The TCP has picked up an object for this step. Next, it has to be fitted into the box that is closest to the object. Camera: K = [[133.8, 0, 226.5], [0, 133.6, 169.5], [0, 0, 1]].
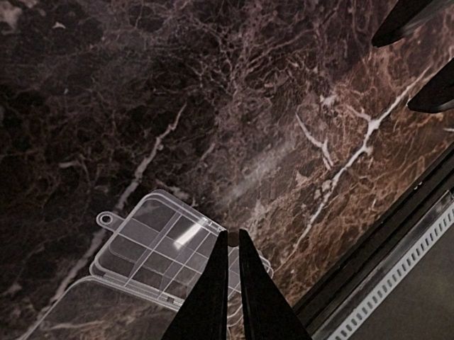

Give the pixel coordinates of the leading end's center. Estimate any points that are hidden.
(233, 236)
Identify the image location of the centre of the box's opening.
(210, 255)
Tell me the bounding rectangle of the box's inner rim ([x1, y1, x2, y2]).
[184, 232, 234, 277]
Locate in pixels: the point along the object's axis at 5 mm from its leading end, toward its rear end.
(233, 240)
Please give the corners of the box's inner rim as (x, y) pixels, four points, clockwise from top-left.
(210, 232), (234, 246), (210, 277), (184, 265)
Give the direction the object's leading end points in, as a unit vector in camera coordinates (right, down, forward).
[0.03, -0.14, 0.99]
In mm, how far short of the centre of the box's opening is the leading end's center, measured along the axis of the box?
3.3 mm
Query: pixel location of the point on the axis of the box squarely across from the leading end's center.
(211, 259)
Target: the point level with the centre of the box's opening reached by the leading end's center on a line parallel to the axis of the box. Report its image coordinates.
(231, 233)
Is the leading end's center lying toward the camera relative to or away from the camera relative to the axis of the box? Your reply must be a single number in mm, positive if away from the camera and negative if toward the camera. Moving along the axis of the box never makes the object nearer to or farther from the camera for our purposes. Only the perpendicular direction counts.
-11.4
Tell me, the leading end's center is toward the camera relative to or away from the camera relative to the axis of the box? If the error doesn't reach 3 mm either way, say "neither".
toward
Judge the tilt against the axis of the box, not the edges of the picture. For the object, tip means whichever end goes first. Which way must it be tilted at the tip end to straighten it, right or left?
left
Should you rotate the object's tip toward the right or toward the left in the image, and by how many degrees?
Toward the left, 14.6°
